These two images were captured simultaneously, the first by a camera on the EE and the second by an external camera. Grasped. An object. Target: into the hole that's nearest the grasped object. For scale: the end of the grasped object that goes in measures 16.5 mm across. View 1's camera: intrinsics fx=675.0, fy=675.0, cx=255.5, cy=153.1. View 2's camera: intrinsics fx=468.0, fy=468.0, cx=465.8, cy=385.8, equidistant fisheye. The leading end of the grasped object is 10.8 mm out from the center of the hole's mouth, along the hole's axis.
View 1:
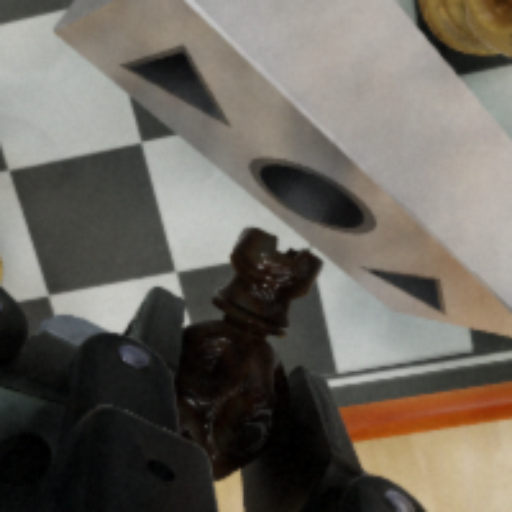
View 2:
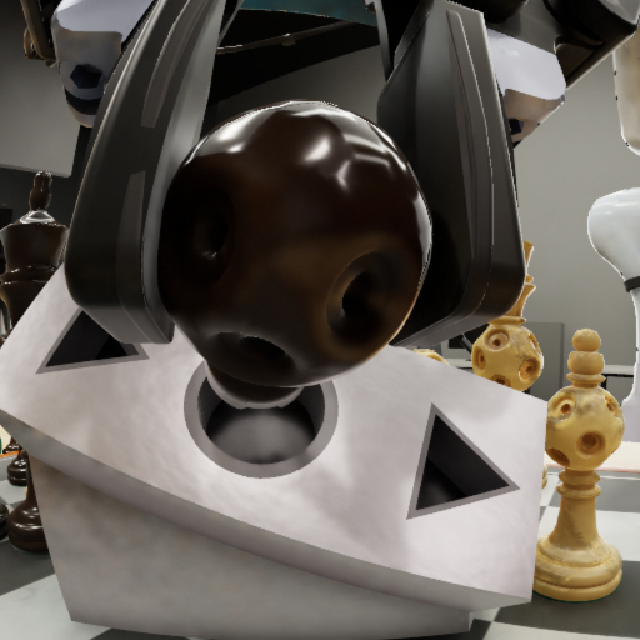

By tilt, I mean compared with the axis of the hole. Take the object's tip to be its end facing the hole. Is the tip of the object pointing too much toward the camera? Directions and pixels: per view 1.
Yes

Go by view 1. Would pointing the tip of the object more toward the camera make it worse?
Yes

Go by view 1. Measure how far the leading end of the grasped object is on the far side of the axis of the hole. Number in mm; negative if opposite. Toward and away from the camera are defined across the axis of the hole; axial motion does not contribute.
-1.6

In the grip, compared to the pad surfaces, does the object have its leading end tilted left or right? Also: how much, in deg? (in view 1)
Left, 4°

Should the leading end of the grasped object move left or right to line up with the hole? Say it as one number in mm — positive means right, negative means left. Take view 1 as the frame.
0.5

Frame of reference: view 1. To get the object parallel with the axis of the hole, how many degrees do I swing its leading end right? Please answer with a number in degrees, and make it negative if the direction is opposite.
3

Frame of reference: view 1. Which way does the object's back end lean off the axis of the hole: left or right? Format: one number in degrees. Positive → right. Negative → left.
3
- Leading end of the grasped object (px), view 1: (284, 242)
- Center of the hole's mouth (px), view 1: (310, 197)
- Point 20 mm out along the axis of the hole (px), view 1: (263, 288)
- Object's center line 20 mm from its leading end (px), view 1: (239, 343)
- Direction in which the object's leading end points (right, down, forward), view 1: [0.42, -0.89, 0.18]
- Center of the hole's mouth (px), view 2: (261, 402)
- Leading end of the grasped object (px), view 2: (257, 360)
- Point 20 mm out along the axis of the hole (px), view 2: (264, 333)
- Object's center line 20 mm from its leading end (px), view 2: (277, 295)
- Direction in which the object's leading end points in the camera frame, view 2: [-0.50, 0.32, 0.80]
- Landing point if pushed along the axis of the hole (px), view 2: (256, 394)
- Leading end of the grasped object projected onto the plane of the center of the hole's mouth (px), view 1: (309, 193)

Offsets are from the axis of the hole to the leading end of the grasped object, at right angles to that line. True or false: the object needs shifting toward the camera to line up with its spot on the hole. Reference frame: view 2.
True

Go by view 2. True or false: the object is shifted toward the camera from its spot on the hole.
False

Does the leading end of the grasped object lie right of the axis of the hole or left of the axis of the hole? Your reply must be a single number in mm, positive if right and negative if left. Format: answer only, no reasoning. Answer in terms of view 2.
-0.9

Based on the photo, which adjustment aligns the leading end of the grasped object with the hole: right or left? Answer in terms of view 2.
Right
